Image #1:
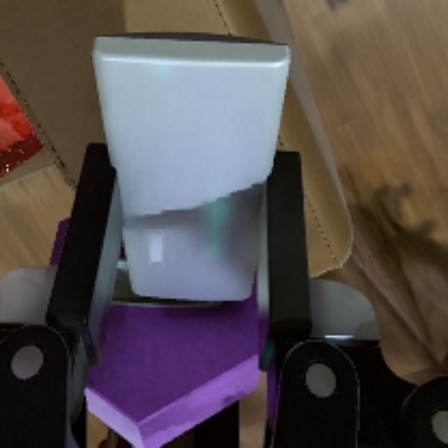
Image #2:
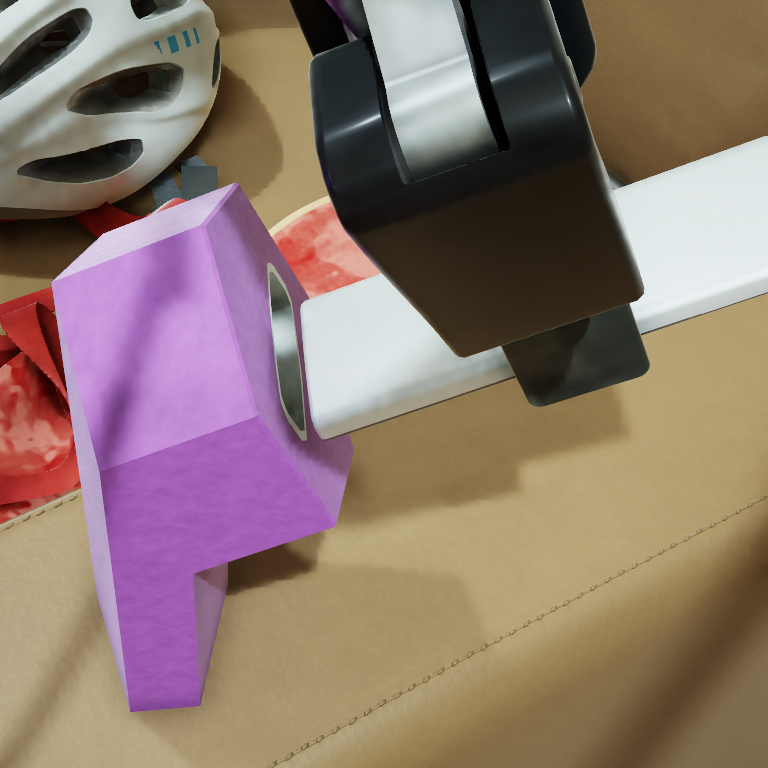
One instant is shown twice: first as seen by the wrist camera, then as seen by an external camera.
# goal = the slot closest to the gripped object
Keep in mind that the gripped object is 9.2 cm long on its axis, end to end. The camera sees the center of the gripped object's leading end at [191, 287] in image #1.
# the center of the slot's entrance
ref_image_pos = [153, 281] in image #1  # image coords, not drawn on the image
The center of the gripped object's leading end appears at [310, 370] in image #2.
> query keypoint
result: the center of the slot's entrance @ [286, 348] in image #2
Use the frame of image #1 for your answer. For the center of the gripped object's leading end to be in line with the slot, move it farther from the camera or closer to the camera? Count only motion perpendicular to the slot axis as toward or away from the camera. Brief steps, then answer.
Image #1: leading end at [191, 287], slot at [153, 281]
Image #2: leading end at [310, 370], slot at [286, 348]
Let g be the gap along the axis, d the offset away from image #1's camera, and s the offset to the right in image #1
s ≈ 10.3 mm
In image #1 it looks -3.2 mm out along the axis: 0.42 g + 0.91 d - 0.06 s = -3.2
In image #2 it looks 2.7 mm out along the axis: 0.97 g + 0.2 d - 0.14 s = 2.7
Solving: g = 5.4 mm, d = -5.3 mm
Final answer: farther

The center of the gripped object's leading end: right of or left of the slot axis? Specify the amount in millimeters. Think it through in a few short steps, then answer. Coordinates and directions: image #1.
Leading end at [191, 287], slot at [153, 281]
Gap along the axis ≈ 5.5 mm
Pushed straight in, it lands at [191, 295]
Its miss has a component of 36.9 px right
Scale that way ≈ 3.58 px/mm
Offset = 36.9 / 3.58 = 10.3 mm
Final answer: 10.3 mm right

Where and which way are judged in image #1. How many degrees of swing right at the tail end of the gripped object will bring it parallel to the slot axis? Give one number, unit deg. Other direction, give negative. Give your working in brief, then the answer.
Leading end at [191, 287]
50 mm back along its center line: [191, 186]
If it were straight, that would be at [188, 185]
The difference has a component of 2.6 px right
At about 4.7 px/mm, that's 2.6 / 4.7 = 0.6 mm
Its tail end leans asin(0.6 / 50) = 1° that way, so its leading end points left
Final answer: -1
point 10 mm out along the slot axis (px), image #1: [151, 265]
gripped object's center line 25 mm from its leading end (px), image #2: [436, 326]
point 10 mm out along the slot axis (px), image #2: [334, 331]
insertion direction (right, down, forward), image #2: [-0.93, 0.32, 0.19]
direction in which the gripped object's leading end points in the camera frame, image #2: [-0.93, 0.32, 0.20]
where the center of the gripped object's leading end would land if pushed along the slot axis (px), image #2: [283, 380]
